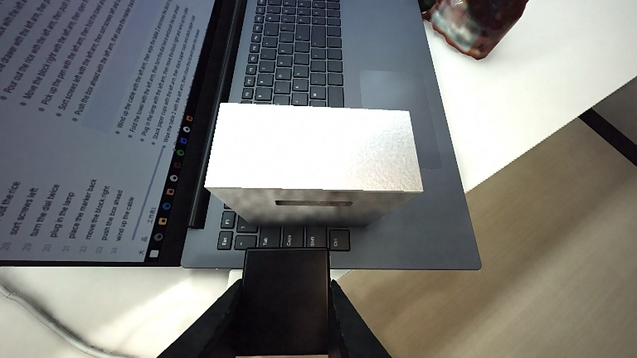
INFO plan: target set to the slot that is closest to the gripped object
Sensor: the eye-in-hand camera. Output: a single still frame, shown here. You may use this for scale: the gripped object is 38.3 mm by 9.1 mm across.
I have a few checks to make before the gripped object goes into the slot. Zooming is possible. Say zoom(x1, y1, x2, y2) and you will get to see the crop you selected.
zoom(180, 108, 430, 358)
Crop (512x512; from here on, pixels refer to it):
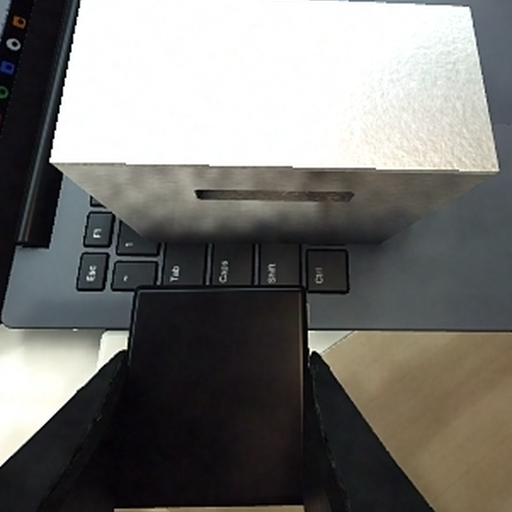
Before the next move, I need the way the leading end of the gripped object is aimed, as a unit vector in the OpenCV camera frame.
[-0.01, -0.91, 0.41]
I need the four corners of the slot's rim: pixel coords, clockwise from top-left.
[193, 189], [356, 192], [348, 202], [197, 199]
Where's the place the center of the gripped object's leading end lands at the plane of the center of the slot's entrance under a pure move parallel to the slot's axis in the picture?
[226, 194]
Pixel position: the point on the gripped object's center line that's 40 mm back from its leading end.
[212, 502]
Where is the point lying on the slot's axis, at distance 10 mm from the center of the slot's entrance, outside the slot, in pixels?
[274, 236]
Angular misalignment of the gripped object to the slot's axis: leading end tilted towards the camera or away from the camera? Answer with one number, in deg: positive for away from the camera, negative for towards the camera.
+3
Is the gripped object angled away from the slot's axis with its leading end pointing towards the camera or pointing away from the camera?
Away
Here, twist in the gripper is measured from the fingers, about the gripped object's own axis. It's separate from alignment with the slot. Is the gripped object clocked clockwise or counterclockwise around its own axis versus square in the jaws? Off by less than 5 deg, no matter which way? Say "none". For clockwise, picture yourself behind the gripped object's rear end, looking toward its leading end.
none
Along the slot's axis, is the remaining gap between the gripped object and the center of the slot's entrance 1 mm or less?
No
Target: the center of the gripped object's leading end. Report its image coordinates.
[222, 286]
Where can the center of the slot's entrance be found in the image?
[275, 196]
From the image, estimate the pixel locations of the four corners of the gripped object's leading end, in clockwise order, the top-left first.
[133, 284], [307, 283], [304, 288], [143, 289]
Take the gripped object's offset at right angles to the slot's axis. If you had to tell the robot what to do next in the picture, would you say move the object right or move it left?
I'd say move it right.
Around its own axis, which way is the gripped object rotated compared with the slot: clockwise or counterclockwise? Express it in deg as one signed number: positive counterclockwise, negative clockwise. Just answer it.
+2
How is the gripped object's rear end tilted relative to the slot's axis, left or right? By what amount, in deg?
0 deg
